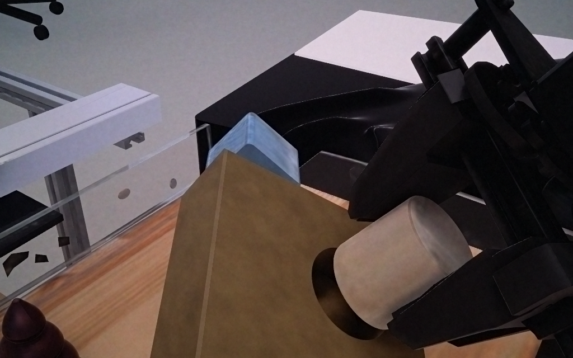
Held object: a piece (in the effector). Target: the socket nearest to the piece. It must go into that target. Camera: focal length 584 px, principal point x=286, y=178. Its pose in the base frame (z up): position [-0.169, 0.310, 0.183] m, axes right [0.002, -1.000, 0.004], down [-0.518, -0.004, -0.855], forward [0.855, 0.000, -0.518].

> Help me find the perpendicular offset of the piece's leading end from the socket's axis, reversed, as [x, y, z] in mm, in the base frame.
[-1.1, 1.7, 0.9]
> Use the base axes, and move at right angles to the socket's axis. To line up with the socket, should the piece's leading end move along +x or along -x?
-x
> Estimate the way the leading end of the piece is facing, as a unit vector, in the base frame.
[0.16, 0.66, -0.73]
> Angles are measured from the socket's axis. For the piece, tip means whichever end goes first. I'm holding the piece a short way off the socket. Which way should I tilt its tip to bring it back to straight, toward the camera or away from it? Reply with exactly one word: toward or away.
away
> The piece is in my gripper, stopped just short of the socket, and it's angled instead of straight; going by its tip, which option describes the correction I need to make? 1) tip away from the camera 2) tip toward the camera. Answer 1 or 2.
1
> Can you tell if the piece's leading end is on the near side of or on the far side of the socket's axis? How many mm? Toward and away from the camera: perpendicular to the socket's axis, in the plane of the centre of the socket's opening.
2 mm to the far side
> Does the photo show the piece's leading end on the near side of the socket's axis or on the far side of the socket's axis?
far side
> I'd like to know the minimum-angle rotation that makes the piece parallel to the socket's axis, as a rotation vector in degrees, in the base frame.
[-5, -2, -3]
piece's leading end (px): x=365, y=285
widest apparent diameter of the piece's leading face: 98 px
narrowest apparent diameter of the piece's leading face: 49 px
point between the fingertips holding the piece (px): x=394, y=269
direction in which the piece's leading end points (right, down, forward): [-0.66, 0.54, 0.52]
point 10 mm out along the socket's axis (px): x=373, y=277
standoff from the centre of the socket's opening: 4 mm
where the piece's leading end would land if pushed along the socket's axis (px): x=356, y=291
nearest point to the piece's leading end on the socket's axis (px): x=360, y=285
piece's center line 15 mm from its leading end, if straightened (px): x=399, y=263
